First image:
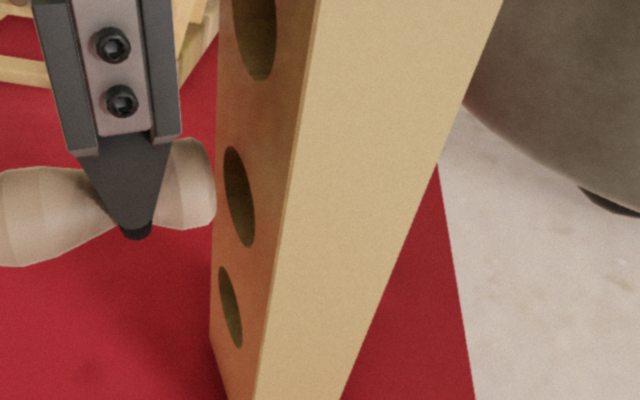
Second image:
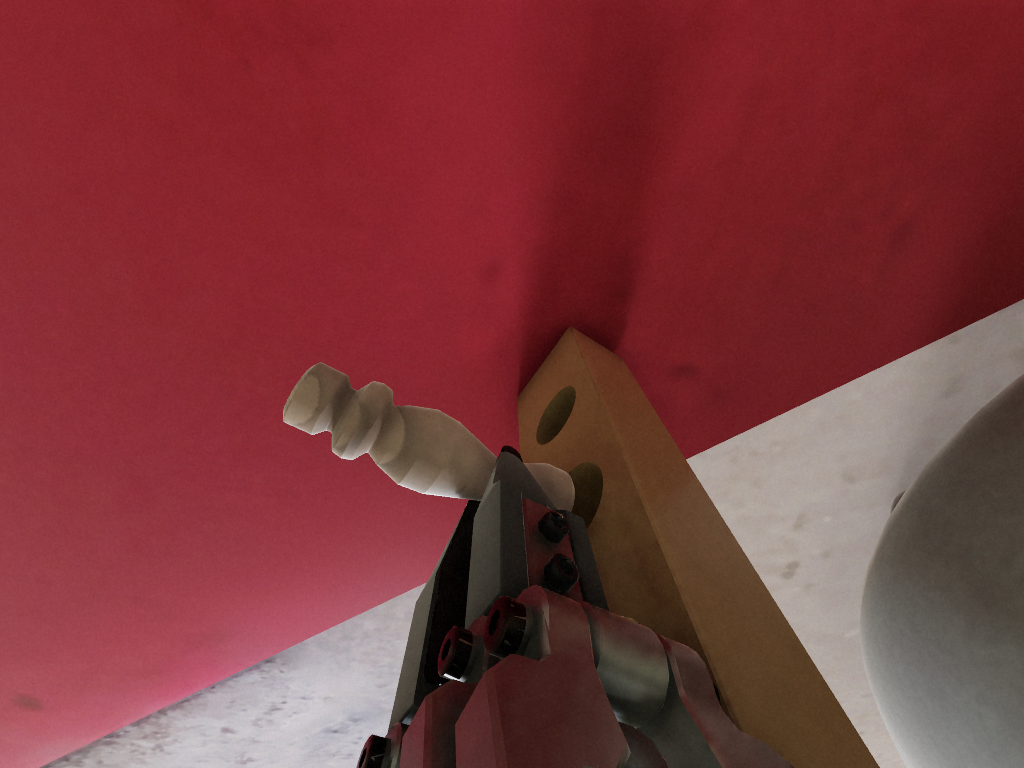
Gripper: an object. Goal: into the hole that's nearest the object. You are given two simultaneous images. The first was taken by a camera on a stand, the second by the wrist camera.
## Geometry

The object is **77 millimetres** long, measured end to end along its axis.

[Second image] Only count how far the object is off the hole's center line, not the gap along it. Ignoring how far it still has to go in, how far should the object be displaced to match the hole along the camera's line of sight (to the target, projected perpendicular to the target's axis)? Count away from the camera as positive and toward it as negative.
+6.5 mm

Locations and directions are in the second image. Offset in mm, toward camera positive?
6.5 mm

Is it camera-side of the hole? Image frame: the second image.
Yes.

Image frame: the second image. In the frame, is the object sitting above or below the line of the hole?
Below

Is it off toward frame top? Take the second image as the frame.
No

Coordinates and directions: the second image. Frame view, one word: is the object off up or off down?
down
